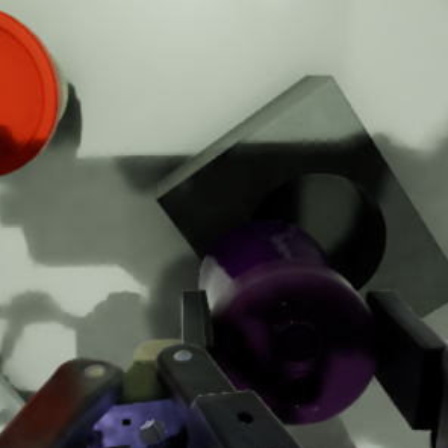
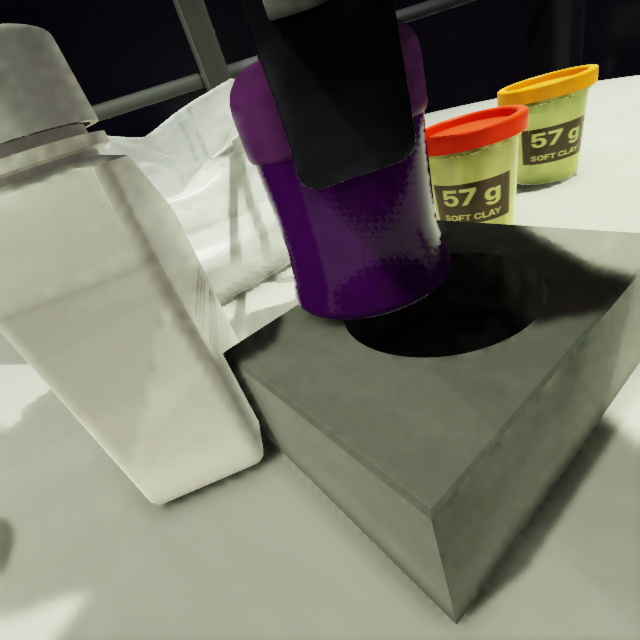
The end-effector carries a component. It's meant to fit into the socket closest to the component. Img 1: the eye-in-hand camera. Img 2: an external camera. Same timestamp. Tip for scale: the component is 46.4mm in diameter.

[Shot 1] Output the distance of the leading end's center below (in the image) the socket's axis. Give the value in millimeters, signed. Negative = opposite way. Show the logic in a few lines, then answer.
Leading end at (263, 281), socket at (315, 242)
Gap along the axis ≈ 1.5 mm
Pushed straight in, it lands at (263, 280)
Its miss has a component of 37.8 px down in the image
Scale that way ≈ 2.66 px/mm
Offset = 37.8 / 2.66 = 14.2 mm
So: 14.2
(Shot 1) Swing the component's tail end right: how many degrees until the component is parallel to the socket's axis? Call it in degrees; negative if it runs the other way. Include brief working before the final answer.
Leading end at (263, 281)
50 mm back along its center line: (292, 346)
If it were straight, that would be at (293, 346)
The difference has a component of 0.8 px left
At about 3.71 px/mm, that's 0.8 / 3.71 = 0.2 mm
Its tail end leans asin(0.2 / 50) = 0° that way
So: 0
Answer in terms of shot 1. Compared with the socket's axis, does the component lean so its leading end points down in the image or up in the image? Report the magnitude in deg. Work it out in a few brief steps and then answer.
Leading end at (263, 281)
50 mm back along its center line: (292, 346)
If it were straight, that would be at (293, 346)
The difference has a component of 0.1 px down in the image
At about 3.34 px/mm, that's 0.1 / 3.34 = 0.0 mm
Its tail end leans asin(0.0 / 50) = 0° that way
So: 0°
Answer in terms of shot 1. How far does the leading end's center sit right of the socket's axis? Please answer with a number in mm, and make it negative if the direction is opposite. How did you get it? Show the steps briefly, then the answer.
Leading end at (263, 281), socket at (315, 242)
Gap along the axis ≈ 1.5 mm
Pushed straight in, it lands at (263, 280)
Its miss has a component of 49.3 px left
Scale that way ≈ 2.83 px/mm
Offset = 49.3 / 2.83 = 17.4 mm
So: -17.4
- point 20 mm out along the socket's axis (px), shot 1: (330, 260)
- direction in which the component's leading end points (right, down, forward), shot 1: [0.03, -0.28, 0.96]
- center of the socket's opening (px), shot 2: (435, 295)
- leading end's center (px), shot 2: (370, 277)
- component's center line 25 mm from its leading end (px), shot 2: (350, 196)
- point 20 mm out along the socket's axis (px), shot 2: (424, 222)
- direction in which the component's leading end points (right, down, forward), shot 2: [0.28, 0.82, 0.50]
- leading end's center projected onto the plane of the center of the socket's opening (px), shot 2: (371, 282)
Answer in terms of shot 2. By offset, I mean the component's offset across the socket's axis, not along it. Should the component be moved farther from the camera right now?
No
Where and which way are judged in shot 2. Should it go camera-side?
Yes.
